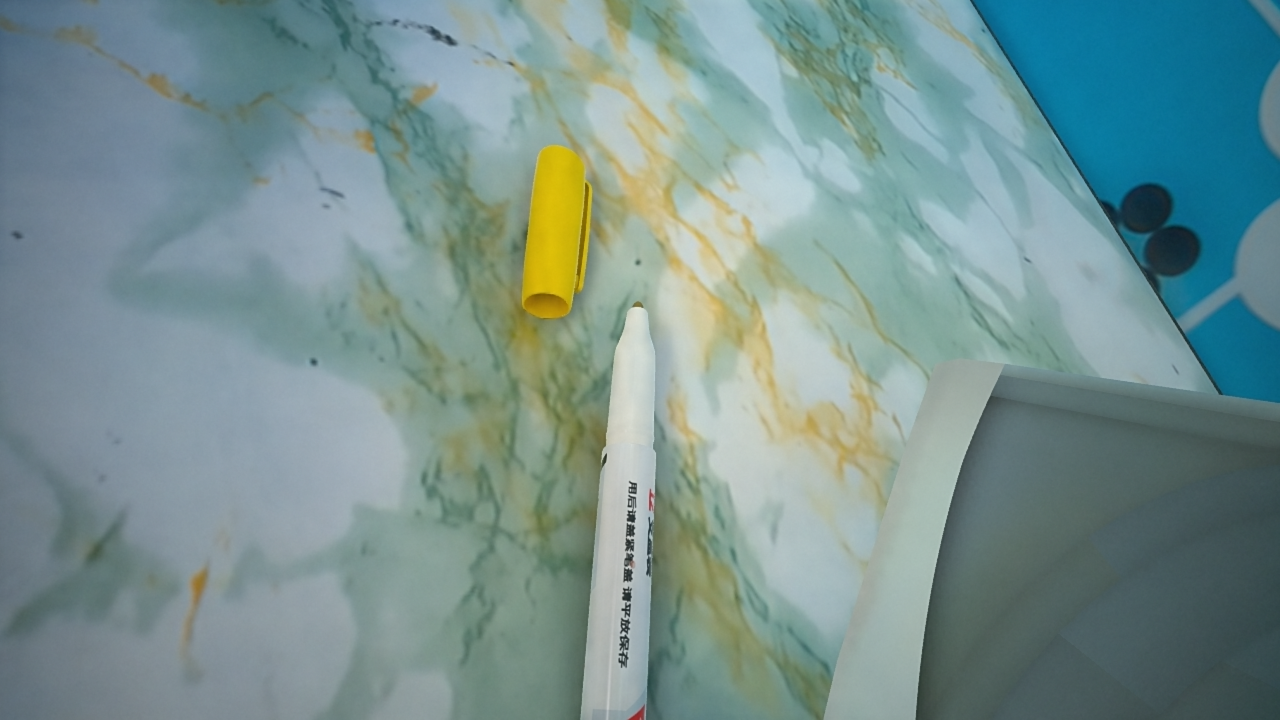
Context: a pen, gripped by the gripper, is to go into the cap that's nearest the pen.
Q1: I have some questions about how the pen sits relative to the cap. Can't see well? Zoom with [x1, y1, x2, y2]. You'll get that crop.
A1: [480, 130, 820, 470]
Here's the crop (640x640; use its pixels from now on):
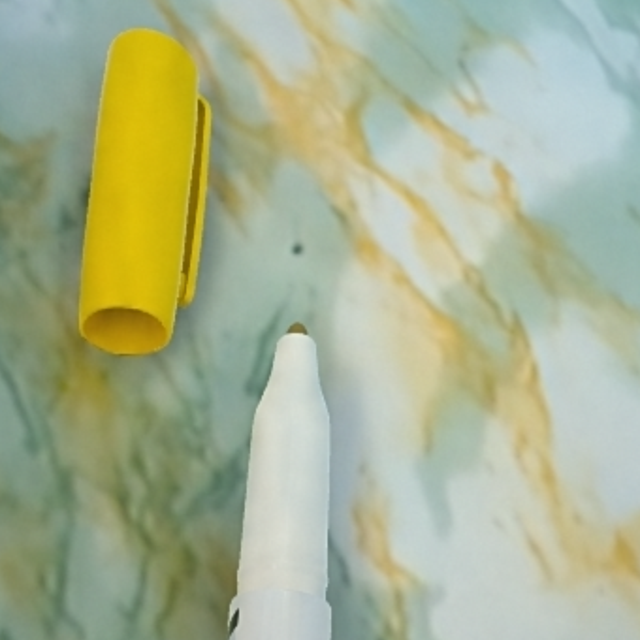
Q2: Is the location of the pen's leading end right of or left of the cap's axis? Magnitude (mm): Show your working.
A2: Leading end at [297, 323], cap at [125, 331]
Gap along the axis ≈ 2.3 mm
Pushed straight in, it lands at [298, 306]
Its miss has a component of 170.9 px right
Scale that way ≈ 8.96 px/mm
Offset = 170.9 / 8.96 = 19.1 mm
So: 19.1 mm right
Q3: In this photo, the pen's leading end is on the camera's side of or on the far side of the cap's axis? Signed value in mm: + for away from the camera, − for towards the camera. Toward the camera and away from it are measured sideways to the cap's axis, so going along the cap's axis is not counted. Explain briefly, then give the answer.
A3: Leading end at [297, 323], cap at [125, 331]
Gap along the axis ≈ 2.3 mm
Pushed straight in, it lands at [298, 306]
Its miss has a component of 38.5 px towards the camera
Scale that way ≈ 5.03 px/mm
Offset = 38.5 / 5.03 = 7.7 mm
So: -7.7
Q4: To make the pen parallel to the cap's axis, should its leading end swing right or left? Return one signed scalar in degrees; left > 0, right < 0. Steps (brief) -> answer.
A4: Leading end at [297, 323]
30 mm back along its center line: [282, 580]
If it were straight, that would be at [289, 576]
The difference has a component of 6.0 px left
At about 10.09 px/mm, that's 6.0 / 10.09 = 0.6 mm
Its back end leans asin(0.6 / 30) = 1° that way, so its leading end points right
So: +1
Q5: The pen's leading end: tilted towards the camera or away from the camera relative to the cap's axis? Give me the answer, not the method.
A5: towards
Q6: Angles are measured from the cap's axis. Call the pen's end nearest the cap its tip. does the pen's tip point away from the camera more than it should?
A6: no
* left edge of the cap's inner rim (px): [83, 328]
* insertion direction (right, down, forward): [0.03, -0.87, 0.50]
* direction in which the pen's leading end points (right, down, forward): [0.05, -0.89, 0.46]
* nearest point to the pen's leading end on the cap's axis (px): [123, 348]
